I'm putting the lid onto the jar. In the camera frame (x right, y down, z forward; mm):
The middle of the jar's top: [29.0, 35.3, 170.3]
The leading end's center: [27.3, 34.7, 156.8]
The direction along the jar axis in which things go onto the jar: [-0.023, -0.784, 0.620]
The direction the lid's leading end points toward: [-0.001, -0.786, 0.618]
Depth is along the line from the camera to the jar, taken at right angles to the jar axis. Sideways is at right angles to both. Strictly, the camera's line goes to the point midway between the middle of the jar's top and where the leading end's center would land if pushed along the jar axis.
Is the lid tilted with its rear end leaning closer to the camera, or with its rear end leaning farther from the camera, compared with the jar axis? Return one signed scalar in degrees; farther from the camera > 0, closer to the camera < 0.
0
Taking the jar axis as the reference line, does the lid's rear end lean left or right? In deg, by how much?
Left, 1 degree
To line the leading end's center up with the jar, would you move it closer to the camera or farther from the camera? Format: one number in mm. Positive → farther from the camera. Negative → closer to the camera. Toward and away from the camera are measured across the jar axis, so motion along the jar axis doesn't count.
11.1
